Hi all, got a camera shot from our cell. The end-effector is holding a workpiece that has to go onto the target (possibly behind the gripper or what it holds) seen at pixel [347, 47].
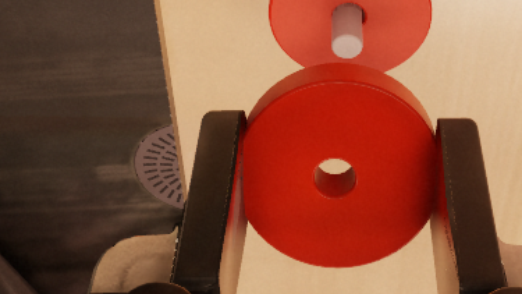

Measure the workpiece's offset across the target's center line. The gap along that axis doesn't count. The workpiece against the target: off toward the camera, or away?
toward the camera
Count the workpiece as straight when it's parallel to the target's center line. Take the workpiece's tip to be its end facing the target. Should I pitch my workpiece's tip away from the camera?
No.
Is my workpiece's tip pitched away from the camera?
Yes.
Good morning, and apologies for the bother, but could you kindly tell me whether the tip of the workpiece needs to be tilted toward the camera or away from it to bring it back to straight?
Toward
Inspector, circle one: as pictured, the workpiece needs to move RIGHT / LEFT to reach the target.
Right
